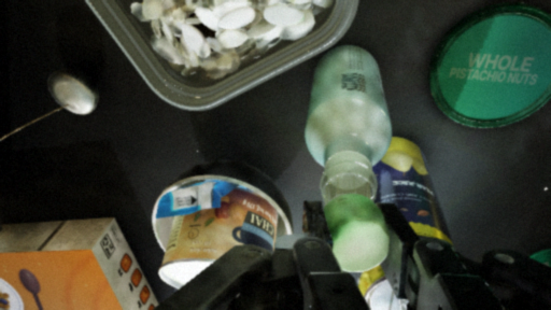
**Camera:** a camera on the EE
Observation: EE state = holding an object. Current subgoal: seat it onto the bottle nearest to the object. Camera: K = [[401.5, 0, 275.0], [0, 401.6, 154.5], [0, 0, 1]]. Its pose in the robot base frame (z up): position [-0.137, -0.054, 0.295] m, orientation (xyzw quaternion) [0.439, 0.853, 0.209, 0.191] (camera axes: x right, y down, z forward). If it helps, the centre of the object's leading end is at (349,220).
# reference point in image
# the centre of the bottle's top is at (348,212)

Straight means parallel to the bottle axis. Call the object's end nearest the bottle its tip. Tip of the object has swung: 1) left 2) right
1

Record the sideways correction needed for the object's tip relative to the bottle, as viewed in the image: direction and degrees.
Right, 9°

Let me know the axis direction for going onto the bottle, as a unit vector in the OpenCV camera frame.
[0.14, -0.52, 0.84]

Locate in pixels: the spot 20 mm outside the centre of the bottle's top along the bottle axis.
(349,246)

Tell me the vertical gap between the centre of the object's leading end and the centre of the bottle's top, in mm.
5.2 mm

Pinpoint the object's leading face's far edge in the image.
(350,246)

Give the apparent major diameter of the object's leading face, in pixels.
62 px

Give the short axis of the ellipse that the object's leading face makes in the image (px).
52 px

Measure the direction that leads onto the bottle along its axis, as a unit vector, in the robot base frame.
[0.00, 0.00, -1.00]

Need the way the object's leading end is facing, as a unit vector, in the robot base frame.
[0.22, -0.03, -0.98]

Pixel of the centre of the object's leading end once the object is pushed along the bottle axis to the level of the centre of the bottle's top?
(349,212)

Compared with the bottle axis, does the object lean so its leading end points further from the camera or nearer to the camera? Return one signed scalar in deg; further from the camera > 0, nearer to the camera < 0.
8

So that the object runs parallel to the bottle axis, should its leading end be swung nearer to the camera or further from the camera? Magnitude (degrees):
nearer, 8°

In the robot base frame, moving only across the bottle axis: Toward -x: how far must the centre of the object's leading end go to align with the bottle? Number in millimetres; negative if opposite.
-0.1
